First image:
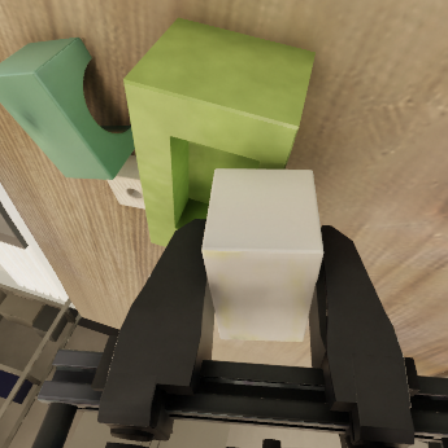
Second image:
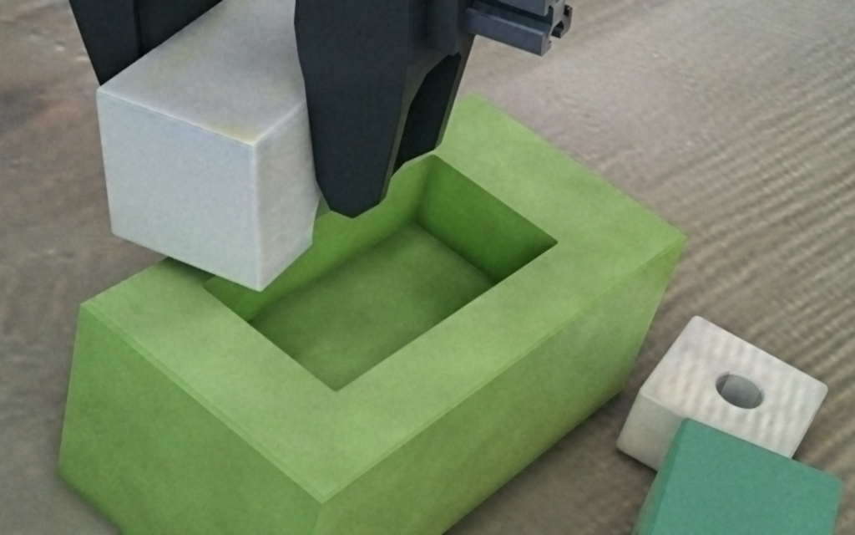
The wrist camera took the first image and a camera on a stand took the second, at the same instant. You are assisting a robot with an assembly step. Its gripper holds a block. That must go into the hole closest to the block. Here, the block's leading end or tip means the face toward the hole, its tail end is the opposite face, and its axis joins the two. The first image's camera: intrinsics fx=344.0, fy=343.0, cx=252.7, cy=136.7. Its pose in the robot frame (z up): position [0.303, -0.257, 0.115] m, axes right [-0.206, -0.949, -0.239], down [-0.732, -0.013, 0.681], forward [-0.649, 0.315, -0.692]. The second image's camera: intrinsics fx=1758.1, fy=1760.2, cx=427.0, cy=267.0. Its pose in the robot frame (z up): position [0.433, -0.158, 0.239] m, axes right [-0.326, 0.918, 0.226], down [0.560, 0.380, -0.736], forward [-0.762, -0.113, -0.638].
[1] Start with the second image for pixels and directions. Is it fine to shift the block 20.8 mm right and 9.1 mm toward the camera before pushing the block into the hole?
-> Not yet. Swing the block's tail end 12.1° right and 2.2° toward the camera, pivoting on its leading end. Turn it 9.2° clockwise, as seen from its tail end. Then make that move, and push it straight in.
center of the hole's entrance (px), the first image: (210, 200)
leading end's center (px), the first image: (263, 225)
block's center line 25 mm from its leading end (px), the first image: (262, 293)
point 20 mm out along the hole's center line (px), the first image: (191, 246)
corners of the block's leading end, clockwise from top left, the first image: (214, 166), (312, 168), (298, 267), (227, 266)
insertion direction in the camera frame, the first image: [0.24, -0.68, 0.69]
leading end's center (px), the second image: (288, 175)
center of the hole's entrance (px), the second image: (388, 262)
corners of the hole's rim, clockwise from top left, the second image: (199, 284), (433, 153), (559, 242), (335, 392)
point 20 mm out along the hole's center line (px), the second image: (413, 174)
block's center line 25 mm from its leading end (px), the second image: (284, 51)
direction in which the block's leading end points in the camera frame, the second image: [-0.02, 0.80, 0.61]
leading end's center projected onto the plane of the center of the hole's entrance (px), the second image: (282, 201)
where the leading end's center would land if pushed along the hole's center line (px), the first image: (266, 211)
